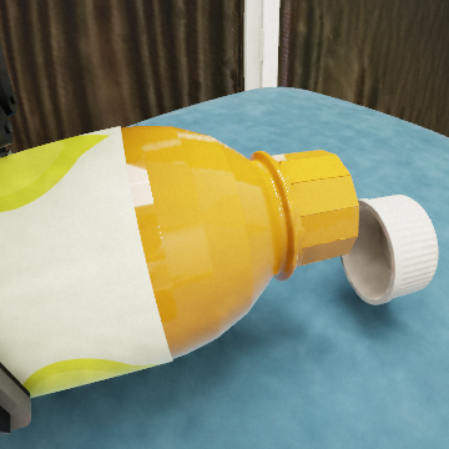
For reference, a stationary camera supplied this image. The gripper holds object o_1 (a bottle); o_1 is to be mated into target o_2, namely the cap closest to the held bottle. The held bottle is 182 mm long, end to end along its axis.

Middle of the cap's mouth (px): [363, 253]
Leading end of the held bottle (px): [329, 204]
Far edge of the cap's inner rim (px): [341, 254]
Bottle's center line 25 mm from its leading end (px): [256, 217]
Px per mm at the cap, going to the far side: 1.3
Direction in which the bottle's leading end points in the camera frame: [0.92, -0.24, 0.31]
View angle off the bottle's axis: 62°
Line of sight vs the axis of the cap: 60°
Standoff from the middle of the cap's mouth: 18 mm
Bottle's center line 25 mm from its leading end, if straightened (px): [255, 217]
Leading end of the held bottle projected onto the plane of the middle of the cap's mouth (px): [374, 196]
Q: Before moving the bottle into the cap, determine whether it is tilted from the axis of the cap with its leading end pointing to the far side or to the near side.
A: Far side
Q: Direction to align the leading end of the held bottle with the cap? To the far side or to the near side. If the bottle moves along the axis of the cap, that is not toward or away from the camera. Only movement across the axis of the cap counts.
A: Far side
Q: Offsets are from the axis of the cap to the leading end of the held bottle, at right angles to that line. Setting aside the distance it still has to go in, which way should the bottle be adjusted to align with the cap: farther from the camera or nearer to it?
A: Farther
